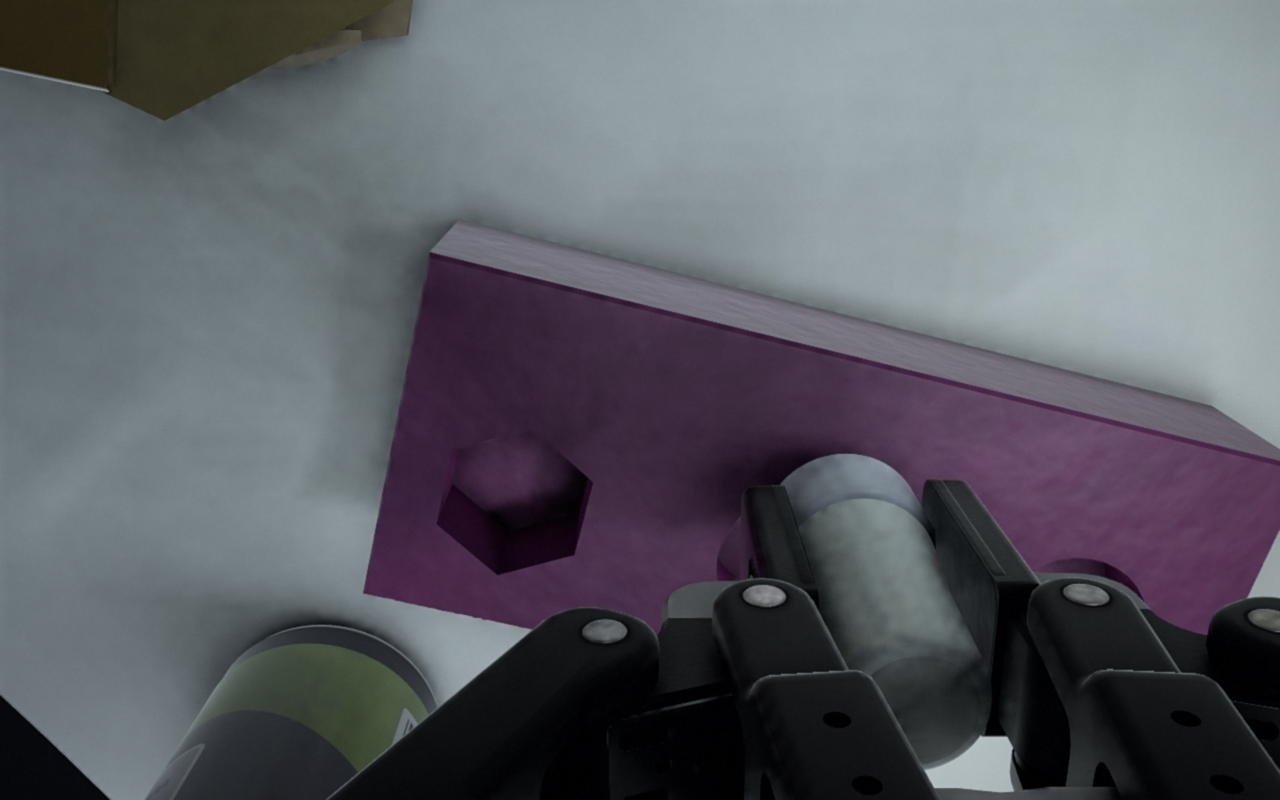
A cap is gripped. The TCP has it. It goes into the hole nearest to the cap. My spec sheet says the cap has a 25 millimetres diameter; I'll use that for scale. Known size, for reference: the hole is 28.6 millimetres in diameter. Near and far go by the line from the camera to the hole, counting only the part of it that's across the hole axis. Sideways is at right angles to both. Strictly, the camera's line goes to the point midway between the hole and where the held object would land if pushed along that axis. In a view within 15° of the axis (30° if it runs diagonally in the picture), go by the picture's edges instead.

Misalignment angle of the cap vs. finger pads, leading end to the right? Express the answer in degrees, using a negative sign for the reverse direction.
0
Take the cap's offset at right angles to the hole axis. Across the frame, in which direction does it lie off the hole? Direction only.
right
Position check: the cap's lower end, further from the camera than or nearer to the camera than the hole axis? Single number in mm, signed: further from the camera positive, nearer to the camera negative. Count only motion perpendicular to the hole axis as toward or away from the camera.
-12
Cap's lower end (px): (840, 524)
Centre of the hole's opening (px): (796, 567)
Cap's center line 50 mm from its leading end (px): (913, 705)
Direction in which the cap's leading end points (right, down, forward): [0.00, -0.32, 0.95]
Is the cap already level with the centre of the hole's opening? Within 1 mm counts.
No
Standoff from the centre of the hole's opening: 14 mm
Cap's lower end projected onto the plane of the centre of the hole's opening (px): (826, 490)
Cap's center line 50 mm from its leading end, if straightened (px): (917, 702)
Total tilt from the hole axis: 1 deg
